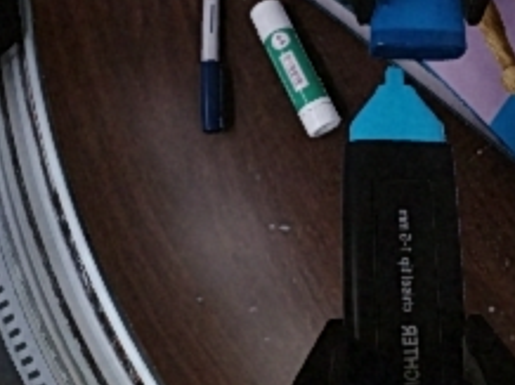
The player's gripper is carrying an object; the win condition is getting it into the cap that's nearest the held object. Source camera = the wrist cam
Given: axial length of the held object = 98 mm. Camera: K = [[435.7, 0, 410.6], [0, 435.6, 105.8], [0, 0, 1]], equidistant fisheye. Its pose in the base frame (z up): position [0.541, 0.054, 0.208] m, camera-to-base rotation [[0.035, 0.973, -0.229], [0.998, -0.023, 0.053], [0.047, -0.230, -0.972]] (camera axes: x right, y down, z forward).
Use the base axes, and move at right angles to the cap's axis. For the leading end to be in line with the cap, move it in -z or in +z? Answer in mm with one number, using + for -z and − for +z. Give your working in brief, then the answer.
Move right ≈ 6.7 mm, along [0.00, 1.00, 0.05]
Move away from the camera ≈ -0.1 mm, along [-0.02, 0.05, -1.00]
z: 6.7 × 0.05 + -0.1 × -1.0 = 0.4 mm
Answer: -0.4
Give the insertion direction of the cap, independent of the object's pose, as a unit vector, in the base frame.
[-1.00, 0.00, 0.02]
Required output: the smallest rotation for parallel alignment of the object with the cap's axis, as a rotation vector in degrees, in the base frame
[0, 18, 0]
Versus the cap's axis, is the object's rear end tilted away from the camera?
No
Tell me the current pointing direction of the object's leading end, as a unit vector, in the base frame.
[-0.96, 0.00, -0.29]
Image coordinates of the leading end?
(394, 67)
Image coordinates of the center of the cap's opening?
(418, 52)
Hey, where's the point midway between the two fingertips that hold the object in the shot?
(404, 335)
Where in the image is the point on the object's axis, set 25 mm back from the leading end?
(397, 150)
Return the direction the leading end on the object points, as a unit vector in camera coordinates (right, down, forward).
[-0.05, -0.86, 0.50]
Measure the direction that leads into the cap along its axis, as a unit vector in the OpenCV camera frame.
[-0.03, -0.98, 0.21]
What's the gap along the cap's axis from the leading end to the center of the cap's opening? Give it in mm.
4.0 mm
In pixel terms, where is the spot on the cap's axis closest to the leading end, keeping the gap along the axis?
(418, 66)
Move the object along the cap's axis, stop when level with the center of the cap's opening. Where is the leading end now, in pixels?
(394, 53)
